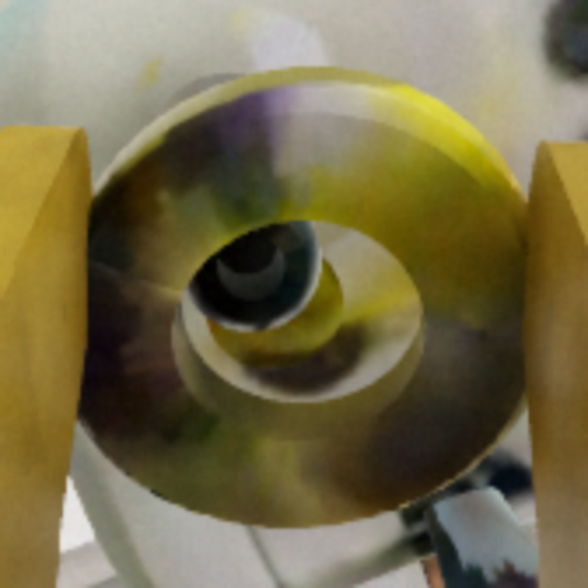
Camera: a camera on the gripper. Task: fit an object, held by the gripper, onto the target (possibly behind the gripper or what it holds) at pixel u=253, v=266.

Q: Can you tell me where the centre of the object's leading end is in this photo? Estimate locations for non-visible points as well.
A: (296, 294)

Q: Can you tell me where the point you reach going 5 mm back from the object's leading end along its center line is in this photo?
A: (295, 329)

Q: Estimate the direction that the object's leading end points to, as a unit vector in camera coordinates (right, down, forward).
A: [0.01, -0.39, 0.92]

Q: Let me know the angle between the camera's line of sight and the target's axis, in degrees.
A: 20

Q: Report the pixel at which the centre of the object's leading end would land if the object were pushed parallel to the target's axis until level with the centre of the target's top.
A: (286, 259)

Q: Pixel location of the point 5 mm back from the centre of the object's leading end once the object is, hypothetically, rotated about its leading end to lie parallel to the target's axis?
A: (304, 319)

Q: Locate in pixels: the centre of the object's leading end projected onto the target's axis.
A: (261, 301)

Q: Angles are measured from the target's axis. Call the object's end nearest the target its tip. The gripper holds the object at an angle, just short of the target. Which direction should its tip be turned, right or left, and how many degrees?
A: Left, 9 degrees

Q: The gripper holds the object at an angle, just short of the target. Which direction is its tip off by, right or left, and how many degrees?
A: Right, 9 degrees

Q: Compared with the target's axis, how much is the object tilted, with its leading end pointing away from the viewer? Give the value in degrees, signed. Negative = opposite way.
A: -7

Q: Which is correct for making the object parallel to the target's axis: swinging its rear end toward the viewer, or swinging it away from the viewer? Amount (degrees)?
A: 7 degrees toward

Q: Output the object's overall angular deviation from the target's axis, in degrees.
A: 11
